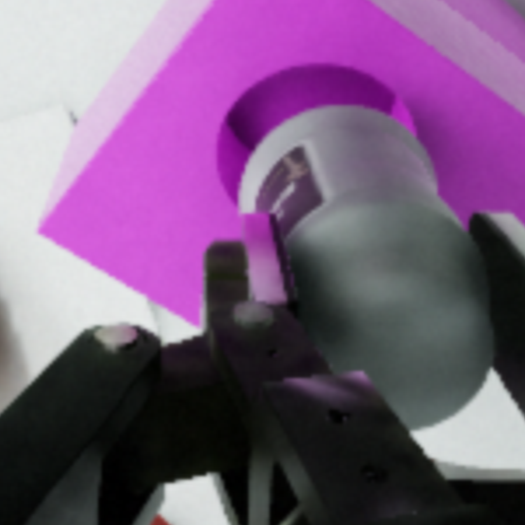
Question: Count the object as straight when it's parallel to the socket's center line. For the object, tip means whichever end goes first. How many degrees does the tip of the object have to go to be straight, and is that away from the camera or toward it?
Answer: 9.6°, toward the camera

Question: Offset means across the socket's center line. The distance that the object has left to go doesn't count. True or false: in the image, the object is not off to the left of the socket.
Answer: True

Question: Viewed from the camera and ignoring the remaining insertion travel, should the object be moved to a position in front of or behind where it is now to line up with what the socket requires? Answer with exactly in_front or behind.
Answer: in_front

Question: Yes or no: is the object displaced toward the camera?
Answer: No

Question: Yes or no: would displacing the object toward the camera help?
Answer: Yes

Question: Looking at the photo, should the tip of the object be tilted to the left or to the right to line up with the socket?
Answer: To the right.

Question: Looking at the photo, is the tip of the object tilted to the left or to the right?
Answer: To the left.

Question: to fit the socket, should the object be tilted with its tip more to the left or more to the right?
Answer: right
